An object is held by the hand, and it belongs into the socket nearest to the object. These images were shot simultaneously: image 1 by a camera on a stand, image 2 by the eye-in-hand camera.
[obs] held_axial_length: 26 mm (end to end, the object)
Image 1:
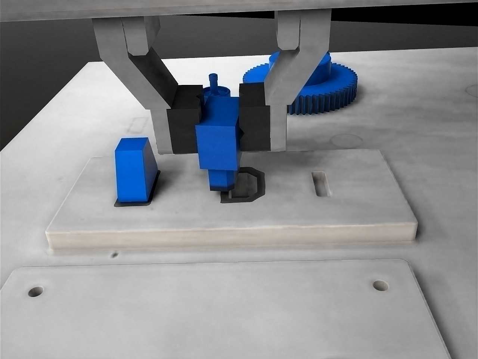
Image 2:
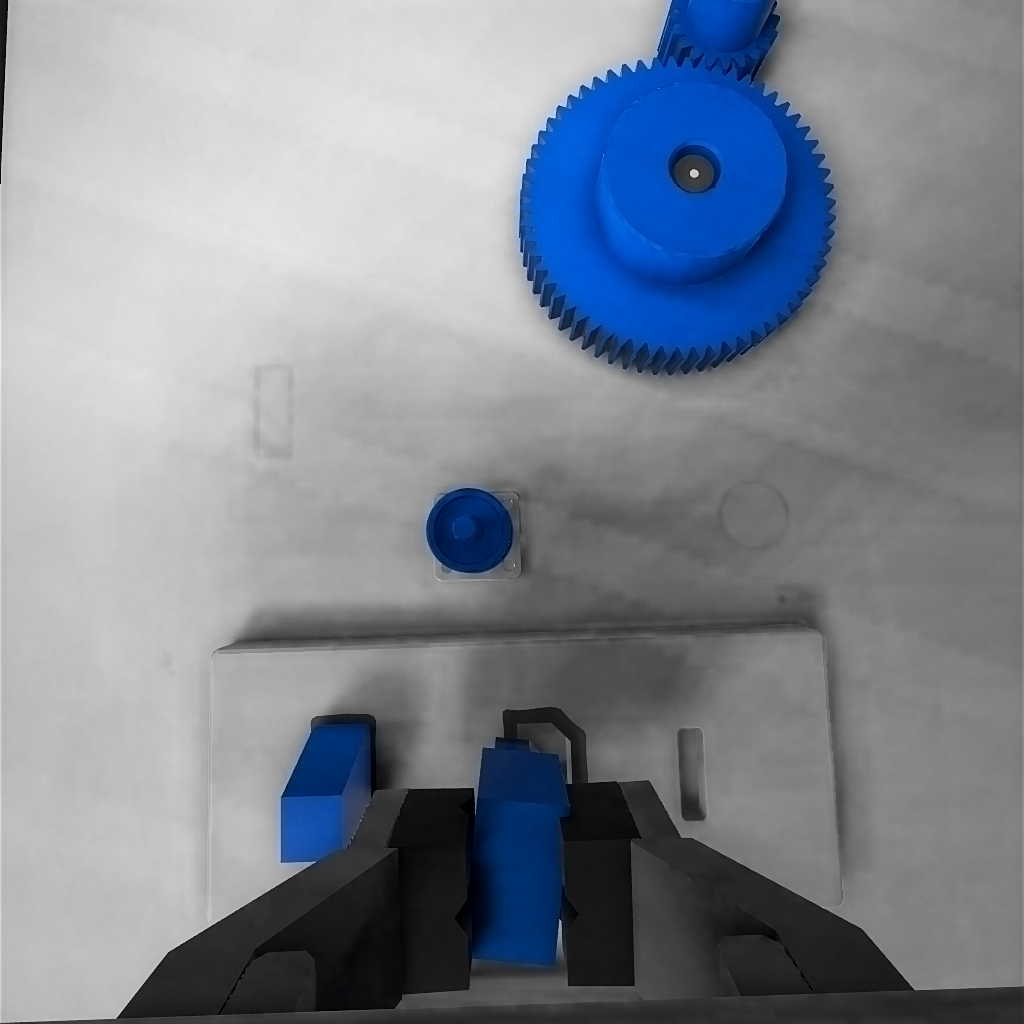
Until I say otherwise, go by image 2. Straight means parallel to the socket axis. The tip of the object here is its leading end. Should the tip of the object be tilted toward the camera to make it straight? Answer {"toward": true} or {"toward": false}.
{"toward": false}
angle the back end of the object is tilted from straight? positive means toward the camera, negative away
-4°
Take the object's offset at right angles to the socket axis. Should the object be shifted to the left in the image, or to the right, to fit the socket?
It should be shifted to the right.
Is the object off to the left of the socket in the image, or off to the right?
It's off to the left.
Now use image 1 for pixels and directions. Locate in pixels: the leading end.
(225, 177)
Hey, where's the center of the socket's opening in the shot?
(243, 183)
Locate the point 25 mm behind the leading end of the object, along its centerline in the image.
(221, 113)
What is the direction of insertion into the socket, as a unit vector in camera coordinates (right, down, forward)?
[0.04, 0.86, 0.52]
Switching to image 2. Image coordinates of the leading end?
(513, 785)
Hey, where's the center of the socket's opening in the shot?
(545, 774)
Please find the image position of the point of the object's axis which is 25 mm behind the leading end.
(515, 877)
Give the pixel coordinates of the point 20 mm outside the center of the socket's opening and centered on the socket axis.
(554, 829)
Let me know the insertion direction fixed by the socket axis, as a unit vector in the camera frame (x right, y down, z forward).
[0.00, 0.07, 1.00]
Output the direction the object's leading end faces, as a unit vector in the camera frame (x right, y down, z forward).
[-0.01, 0.01, 1.00]
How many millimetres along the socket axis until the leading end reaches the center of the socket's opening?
3.1 mm
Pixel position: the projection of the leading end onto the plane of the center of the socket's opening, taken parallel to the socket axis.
(513, 777)
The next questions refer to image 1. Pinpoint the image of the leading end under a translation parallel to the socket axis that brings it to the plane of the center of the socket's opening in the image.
(226, 184)
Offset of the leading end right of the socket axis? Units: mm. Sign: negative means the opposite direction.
-5.9
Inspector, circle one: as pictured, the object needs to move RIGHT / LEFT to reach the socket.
Right
